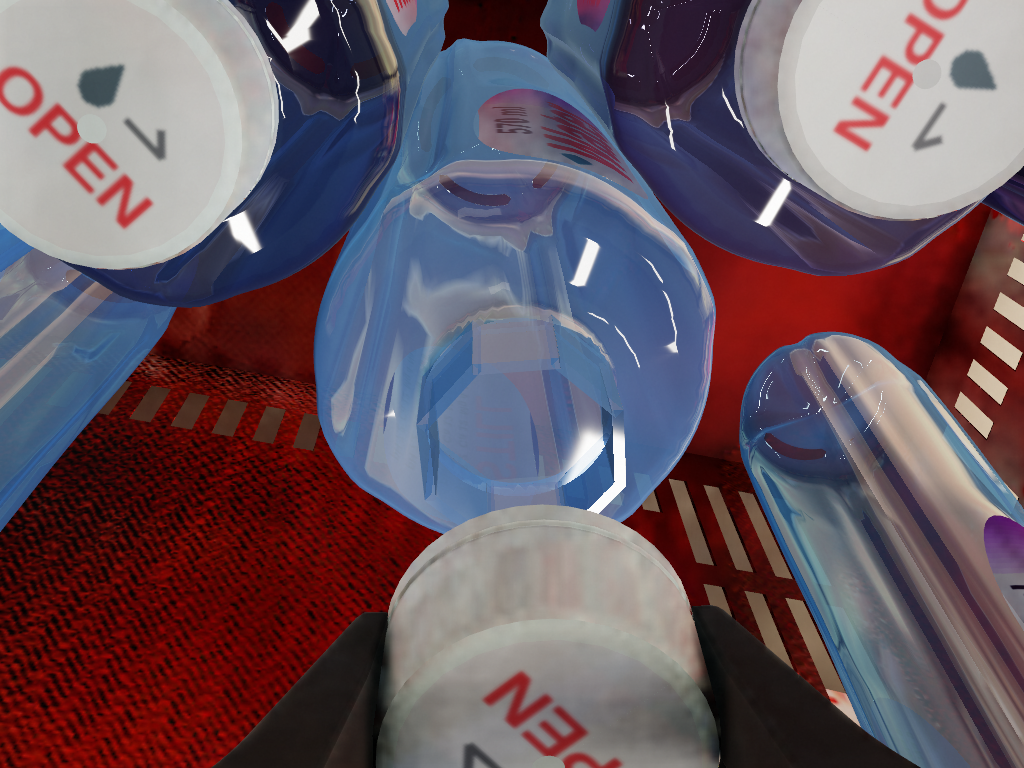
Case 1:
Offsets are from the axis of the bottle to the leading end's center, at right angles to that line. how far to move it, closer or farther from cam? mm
closer, 9.6 mm
